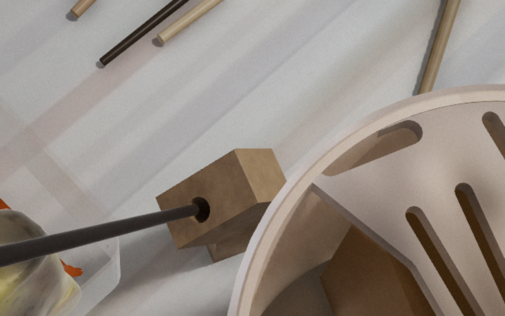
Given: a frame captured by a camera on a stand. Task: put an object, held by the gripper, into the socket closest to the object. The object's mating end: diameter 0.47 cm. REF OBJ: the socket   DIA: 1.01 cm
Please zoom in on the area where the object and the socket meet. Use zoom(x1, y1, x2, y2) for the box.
zoom(120, 160, 240, 280)
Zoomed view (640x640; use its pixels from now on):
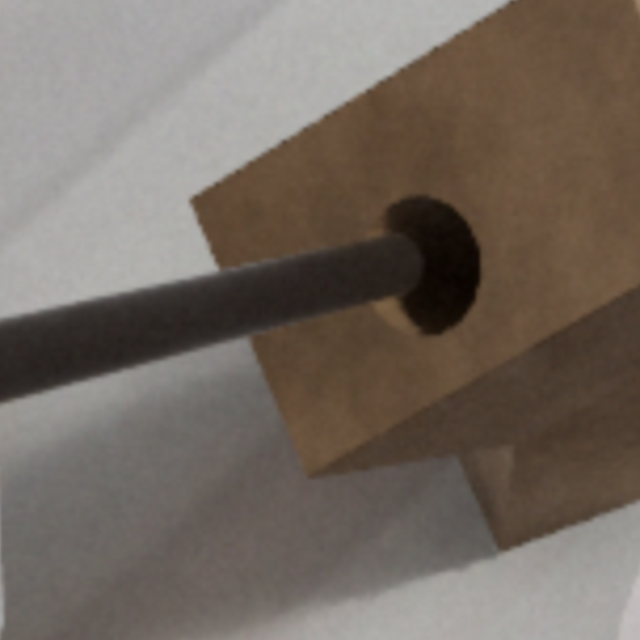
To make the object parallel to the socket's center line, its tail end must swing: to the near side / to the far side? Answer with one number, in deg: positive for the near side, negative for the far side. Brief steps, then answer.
If it were straight, the object would be seen about 33° from end-on
It's seen about 29° from end-on
Its tail end leans 33 - 29 = 4° to the near side, so its leading end points to the far side
Answer: -4
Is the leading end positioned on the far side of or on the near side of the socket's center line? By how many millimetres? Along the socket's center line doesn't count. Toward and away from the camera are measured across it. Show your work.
Leading end at (398, 263), socket at (421, 266)
Gap along the axis ≈ 8.3 mm
Pushed straight in, it lands at (460, 257)
Its miss has a component of 39.6 px to the near side
Scale that way ≈ 11.62 px/mm
Offset = 39.6 / 11.62 = 3.4 mm
Answer: 3.4 mm to the near side
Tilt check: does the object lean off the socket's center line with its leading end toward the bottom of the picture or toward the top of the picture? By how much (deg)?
4° up
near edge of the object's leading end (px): (425, 260)
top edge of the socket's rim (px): (414, 195)
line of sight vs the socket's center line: 32°
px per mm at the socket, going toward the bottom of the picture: 13.8
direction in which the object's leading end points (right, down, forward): [0.42, -0.07, 0.90]
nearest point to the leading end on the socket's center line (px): (359, 272)
